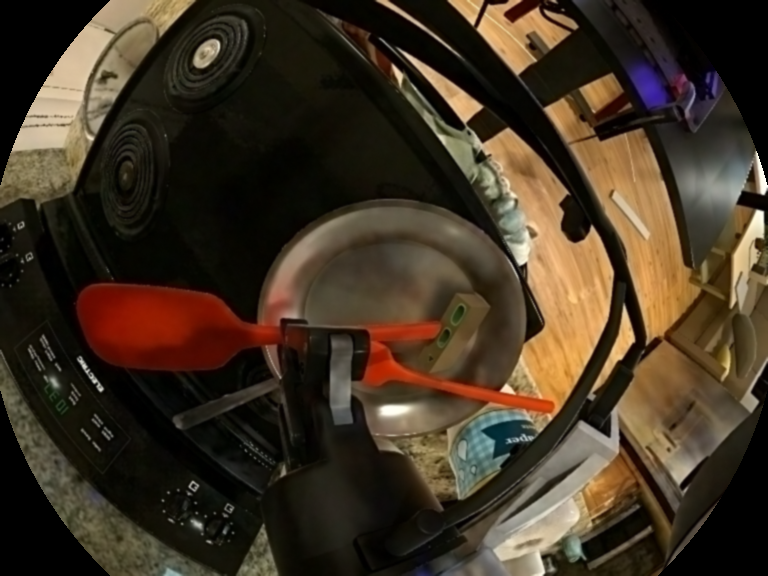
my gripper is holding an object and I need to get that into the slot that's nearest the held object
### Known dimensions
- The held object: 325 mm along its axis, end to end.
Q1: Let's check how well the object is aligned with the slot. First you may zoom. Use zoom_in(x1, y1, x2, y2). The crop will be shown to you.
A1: zoom_in(400, 270, 500, 370)
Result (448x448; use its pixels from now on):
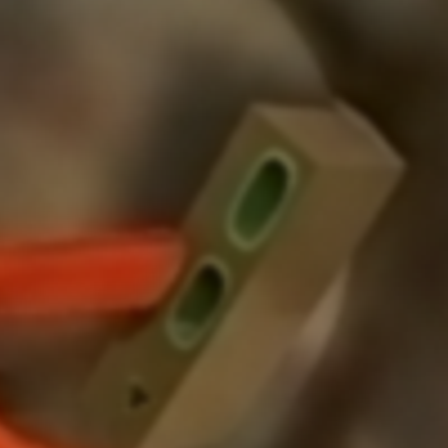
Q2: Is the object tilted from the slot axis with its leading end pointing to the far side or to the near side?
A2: Near side
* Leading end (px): (171, 267)
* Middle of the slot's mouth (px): (197, 303)
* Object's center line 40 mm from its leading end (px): (40, 275)
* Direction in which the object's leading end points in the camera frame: [0.83, 0.05, 0.55]
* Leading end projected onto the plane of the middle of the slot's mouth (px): (196, 265)
